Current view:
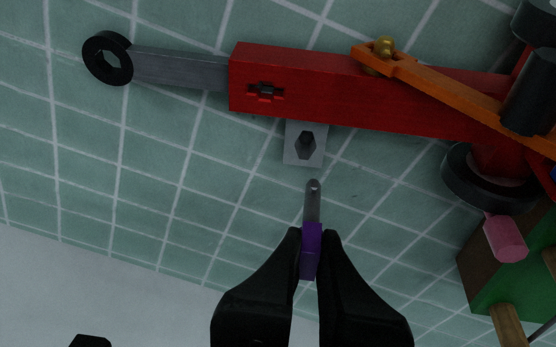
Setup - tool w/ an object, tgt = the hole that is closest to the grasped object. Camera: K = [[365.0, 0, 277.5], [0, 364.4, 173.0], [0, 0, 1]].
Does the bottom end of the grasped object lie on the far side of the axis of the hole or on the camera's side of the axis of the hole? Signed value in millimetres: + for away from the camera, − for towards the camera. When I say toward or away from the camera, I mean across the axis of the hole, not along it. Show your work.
Leading end at (313, 180), hole at (305, 145)
Gap along the axis ≈ 12.0 mm
Pushed straight in, it lands at (314, 166)
Its miss has a component of 20.3 px away from the camera
Scale that way ≈ 1.35 px/mm
Offset = 20.3 / 1.35 = 15.0 mm
Answer: 15.0
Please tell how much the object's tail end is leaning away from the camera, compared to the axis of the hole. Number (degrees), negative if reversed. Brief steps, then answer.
Leading end at (313, 180)
50 mm back along its center line: (308, 255)
If it were straight, that would be at (309, 251)
The difference has a component of 3.6 px away from the camera
At about 1.29 px/mm, that's 3.6 / 1.29 = 2.8 mm
Its tail end leans asin(2.8 / 50) = 3° that way, so its leading end points towards the camera
Answer: 3
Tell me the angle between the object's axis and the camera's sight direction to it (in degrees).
45
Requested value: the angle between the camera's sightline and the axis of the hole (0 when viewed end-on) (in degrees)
37
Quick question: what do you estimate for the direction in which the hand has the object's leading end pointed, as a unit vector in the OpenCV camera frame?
[0.12, -0.70, 0.71]
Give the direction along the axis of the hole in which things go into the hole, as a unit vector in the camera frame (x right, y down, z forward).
[0.12, -0.66, 0.75]
